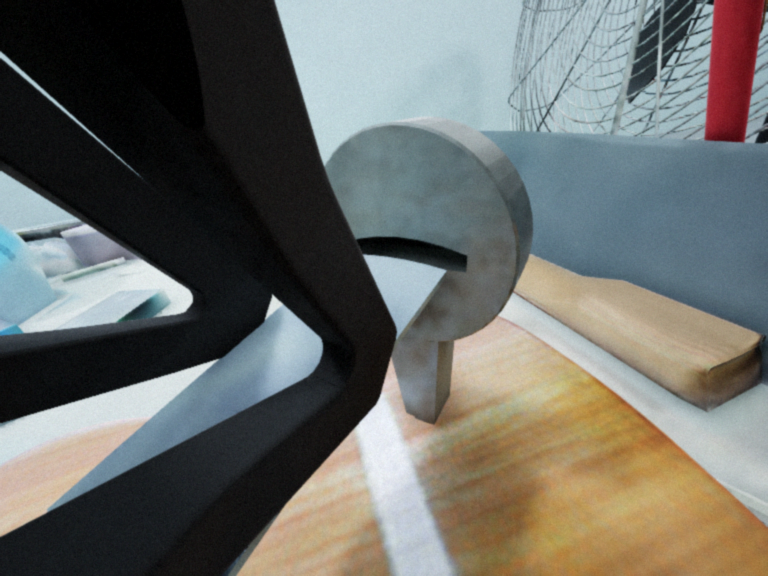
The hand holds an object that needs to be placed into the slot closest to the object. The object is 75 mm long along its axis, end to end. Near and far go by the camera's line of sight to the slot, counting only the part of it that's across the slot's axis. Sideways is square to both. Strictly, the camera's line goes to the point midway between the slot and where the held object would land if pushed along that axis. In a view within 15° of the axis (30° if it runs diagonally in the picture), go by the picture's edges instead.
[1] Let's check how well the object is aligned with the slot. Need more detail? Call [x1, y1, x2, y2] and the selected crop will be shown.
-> [200, 120, 540, 460]
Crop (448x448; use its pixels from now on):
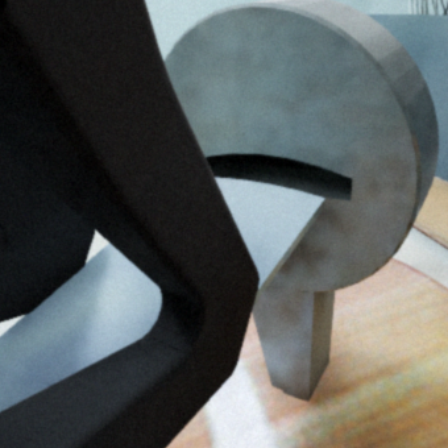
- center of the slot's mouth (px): (260,172)
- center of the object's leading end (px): (248,187)
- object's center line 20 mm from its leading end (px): (191,247)
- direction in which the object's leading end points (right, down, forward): [0.52, -0.59, 0.61]
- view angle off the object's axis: 48°
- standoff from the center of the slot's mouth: 1.5 mm
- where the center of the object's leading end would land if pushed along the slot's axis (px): (252,184)
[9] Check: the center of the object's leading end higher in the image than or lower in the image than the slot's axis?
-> lower
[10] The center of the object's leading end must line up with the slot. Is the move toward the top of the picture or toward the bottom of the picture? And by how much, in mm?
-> 1.0 mm up
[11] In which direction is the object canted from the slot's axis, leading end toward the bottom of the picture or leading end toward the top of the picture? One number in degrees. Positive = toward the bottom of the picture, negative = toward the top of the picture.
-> -6
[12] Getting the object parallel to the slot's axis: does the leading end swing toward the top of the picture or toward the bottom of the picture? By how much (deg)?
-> 6° down
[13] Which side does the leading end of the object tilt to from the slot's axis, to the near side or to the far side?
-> near side
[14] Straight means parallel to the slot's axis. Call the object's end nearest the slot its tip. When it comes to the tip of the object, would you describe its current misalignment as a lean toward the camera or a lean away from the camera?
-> Toward
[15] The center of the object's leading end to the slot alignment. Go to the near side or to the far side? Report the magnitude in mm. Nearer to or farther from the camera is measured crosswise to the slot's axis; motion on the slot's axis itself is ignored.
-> 3.9 mm to the near side
